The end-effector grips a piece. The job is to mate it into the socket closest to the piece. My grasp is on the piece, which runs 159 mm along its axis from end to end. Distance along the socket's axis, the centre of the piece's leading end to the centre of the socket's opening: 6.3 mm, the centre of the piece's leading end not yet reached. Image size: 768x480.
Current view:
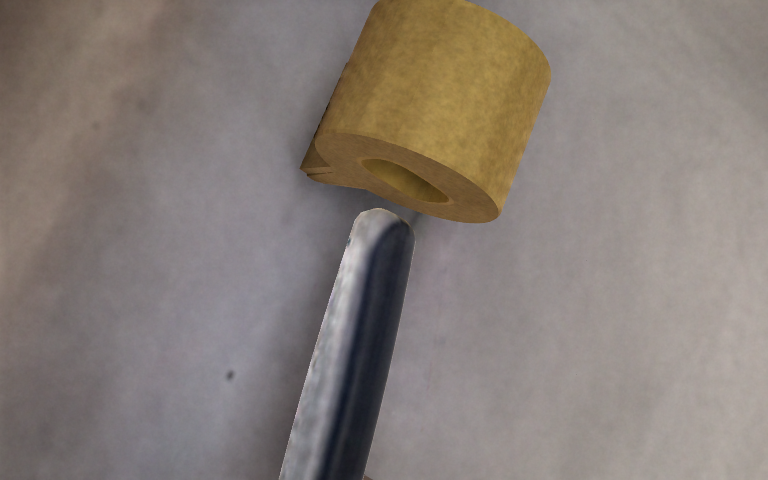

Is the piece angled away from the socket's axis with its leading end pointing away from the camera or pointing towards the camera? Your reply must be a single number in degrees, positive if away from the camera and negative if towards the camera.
9

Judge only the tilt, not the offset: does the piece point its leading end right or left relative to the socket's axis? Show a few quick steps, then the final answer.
Leading end at (389, 214)
30 mm back along its center line: (348, 369)
If it were straight, that would be at (328, 364)
The difference has a component of 20.5 px right
At about 5.62 px/mm, that's 20.5 / 5.62 = 3.6 mm
Its tail end leans asin(3.6 / 30) = 7° that way, so its leading end points left
So: Left

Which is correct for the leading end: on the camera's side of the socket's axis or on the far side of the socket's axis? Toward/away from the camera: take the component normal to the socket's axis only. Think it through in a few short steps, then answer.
Leading end at (389, 214), socket at (405, 181)
Gap along the axis ≈ 6.3 mm
Pushed straight in, it lands at (402, 185)
Its miss has a component of 4.4 px away from the camera
Scale that way ≈ 1.45 px/mm
Offset = 4.4 / 1.45 = 3.0 mm
So: Far side
